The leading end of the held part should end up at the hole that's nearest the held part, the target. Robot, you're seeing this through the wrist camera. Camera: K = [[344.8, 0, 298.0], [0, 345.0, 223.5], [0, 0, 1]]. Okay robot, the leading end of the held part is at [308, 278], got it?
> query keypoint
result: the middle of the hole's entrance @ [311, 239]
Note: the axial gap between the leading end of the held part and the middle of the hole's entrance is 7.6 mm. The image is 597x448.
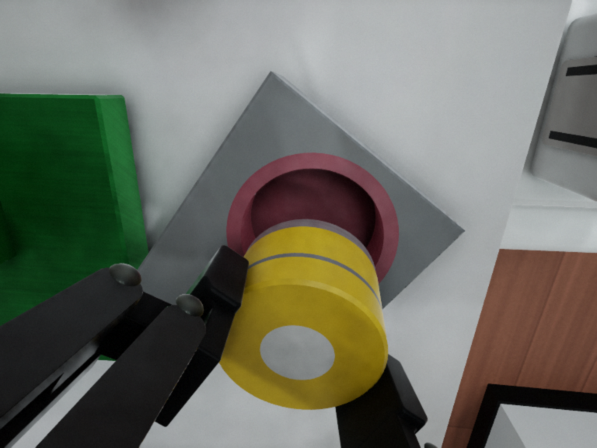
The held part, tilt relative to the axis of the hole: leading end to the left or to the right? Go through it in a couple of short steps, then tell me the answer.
Leading end at [308, 278]
20 mm back along its center line: [300, 330]
If it were straight, that would be at [304, 322]
The difference has a component of 3.9 px to the left
At about 4.37 px/mm, that's 3.9 / 4.37 = 0.9 mm
Its rear end leans asin(0.9 / 20) = 3° that way, so its leading end points to the right
=> right
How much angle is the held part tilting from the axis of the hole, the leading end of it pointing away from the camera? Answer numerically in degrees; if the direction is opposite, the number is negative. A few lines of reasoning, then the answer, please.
If it were straight, the held part would be seen about 30° from end-on
It's seen about 36° from end-on
Its rear end leans 36 - 30 = 6° further from the camera, so its leading end points nearer to the camera
=> -6
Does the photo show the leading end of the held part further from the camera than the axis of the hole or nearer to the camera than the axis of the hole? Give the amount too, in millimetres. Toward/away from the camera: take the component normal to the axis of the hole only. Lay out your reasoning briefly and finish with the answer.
Leading end at [308, 278], hole at [311, 239]
Gap along the axis ≈ 7.6 mm
Pushed straight in, it lands at [308, 265]
Its miss has a component of 26.8 px further from the camera
Scale that way ≈ 3.04 px/mm
Offset = 26.8 / 3.04 = 8.8 mm
=> further, 8.8 mm
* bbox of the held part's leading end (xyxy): [242, 218, 375, 328]
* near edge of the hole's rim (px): [316, 168]
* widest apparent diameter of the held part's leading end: 134 px
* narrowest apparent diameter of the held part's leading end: 109 px
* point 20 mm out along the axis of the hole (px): [309, 272]
